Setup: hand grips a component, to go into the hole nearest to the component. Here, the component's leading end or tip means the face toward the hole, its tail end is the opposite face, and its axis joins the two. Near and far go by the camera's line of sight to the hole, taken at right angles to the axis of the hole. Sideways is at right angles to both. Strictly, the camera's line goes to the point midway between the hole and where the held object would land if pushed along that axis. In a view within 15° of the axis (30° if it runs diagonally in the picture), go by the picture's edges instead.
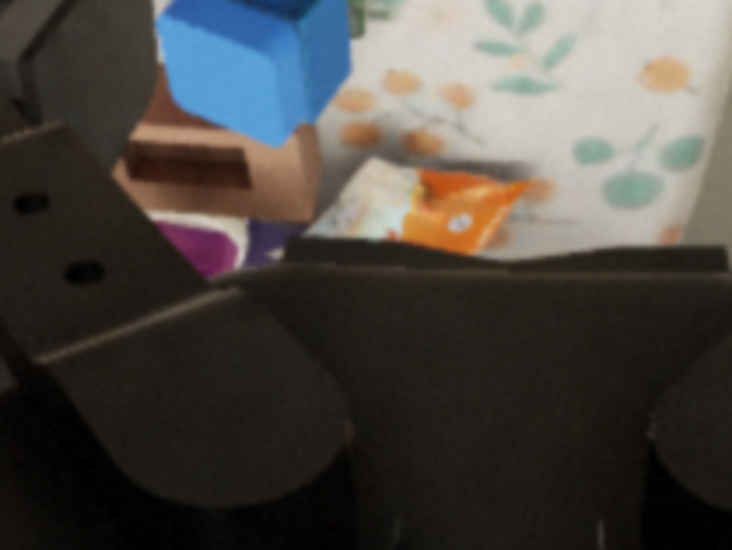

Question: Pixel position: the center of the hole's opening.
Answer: (184, 164)

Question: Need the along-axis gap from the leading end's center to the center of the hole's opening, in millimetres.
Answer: 34.5 mm

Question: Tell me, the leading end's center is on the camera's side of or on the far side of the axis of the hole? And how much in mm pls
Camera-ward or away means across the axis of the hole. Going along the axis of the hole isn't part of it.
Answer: Can't tell exactly from this view: somewhere between 1.0 mm to the far side and 13.0 mm to the far side. I'd look again from closer, or from another side.

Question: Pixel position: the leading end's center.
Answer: (169, 228)

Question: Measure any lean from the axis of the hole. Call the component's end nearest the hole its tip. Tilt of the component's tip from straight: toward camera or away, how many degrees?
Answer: Toward, 24°

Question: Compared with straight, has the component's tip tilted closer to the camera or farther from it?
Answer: Closer to the camera.

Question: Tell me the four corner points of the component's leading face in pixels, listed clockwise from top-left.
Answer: (97, 209), (226, 232), (240, 246), (115, 224)

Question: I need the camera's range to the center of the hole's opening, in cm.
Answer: 62.9 cm

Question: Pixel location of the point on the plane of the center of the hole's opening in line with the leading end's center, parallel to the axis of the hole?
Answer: (183, 171)

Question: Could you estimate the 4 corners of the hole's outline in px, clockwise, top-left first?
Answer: (115, 138), (244, 147), (253, 189), (129, 180)
